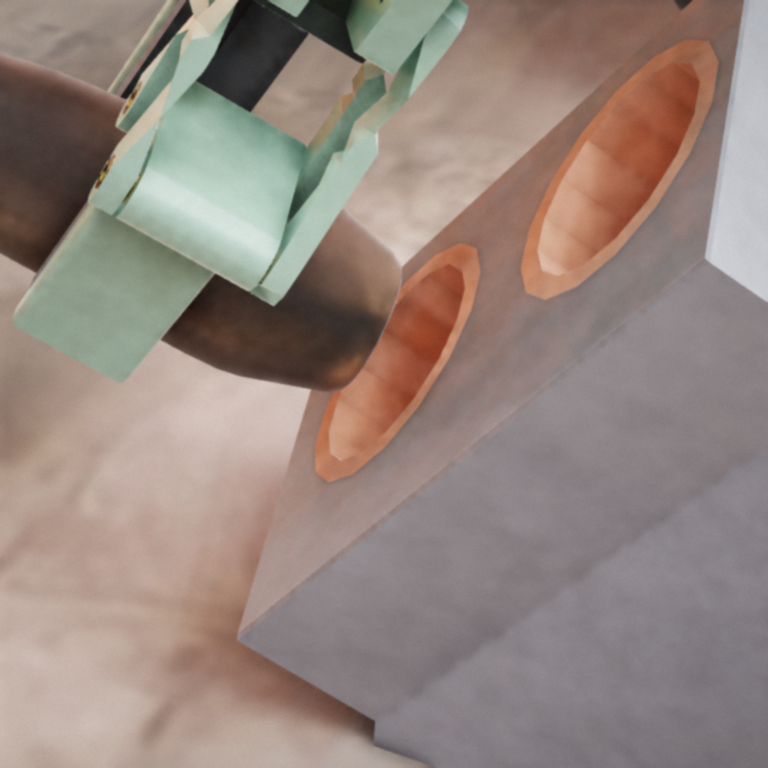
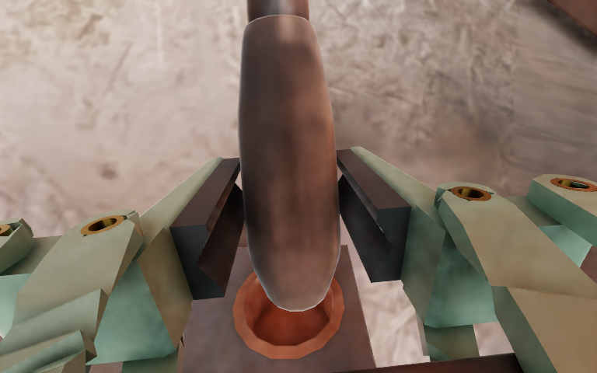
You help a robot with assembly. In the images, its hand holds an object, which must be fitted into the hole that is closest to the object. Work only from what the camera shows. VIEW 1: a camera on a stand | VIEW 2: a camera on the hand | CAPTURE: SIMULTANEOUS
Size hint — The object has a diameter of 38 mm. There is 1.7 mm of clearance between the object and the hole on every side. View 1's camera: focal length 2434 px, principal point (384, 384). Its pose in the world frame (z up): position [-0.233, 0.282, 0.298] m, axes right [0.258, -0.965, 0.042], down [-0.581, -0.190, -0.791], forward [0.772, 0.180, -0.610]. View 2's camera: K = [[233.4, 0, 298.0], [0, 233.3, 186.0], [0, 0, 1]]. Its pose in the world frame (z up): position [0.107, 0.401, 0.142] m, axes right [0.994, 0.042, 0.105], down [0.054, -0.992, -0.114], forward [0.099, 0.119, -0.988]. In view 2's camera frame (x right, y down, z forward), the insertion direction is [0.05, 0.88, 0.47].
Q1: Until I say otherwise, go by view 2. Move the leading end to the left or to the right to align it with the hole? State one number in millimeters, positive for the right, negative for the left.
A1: -4.5
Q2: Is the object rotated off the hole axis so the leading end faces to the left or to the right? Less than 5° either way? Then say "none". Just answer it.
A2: none
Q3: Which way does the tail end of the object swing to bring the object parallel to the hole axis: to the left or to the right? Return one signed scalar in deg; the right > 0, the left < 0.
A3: -1
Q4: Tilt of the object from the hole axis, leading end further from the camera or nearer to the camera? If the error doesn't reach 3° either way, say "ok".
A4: nearer
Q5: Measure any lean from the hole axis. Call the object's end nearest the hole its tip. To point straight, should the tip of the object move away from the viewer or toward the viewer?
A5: away
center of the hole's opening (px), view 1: (395, 361)
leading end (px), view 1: (372, 328)
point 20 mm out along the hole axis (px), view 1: (307, 304)
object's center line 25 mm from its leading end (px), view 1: (251, 269)
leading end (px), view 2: (297, 288)
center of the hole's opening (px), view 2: (288, 298)
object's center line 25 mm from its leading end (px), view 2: (294, 241)
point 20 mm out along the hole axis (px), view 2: (285, 267)
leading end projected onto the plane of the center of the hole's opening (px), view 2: (298, 297)
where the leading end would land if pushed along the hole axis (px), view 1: (398, 345)
